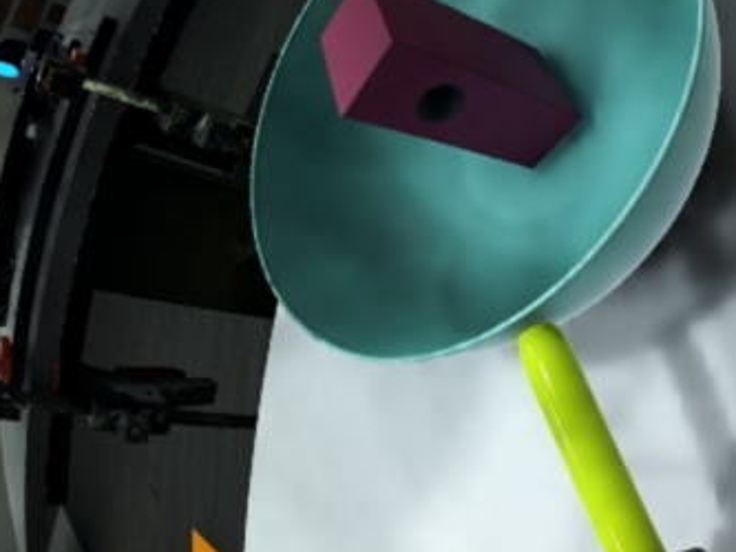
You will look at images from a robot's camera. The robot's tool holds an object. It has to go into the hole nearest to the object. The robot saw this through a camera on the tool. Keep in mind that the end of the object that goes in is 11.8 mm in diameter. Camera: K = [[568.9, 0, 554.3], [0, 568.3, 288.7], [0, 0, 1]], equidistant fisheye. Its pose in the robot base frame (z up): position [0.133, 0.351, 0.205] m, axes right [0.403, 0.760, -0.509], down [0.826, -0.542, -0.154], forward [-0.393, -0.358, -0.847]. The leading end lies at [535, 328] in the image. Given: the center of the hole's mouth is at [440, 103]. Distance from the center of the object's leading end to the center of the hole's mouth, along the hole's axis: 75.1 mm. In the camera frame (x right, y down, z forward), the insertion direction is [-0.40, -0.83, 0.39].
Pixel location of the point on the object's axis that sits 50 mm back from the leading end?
[628, 535]
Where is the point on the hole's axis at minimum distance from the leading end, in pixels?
[542, 326]
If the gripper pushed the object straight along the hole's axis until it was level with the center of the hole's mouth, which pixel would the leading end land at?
[434, 104]
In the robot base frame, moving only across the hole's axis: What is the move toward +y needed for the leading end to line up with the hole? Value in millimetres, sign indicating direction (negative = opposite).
+1
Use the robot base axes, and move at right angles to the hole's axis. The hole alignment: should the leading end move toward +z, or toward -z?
-z
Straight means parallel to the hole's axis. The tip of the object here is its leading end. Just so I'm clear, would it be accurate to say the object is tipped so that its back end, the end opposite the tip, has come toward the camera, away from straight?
No
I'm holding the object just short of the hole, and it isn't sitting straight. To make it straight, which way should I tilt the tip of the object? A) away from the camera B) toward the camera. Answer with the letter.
A
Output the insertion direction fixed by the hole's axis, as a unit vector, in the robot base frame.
[-1.00, 0.00, 0.00]
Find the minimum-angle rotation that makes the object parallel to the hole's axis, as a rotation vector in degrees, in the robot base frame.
[0, -7, 4]
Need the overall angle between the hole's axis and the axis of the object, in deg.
8 degrees
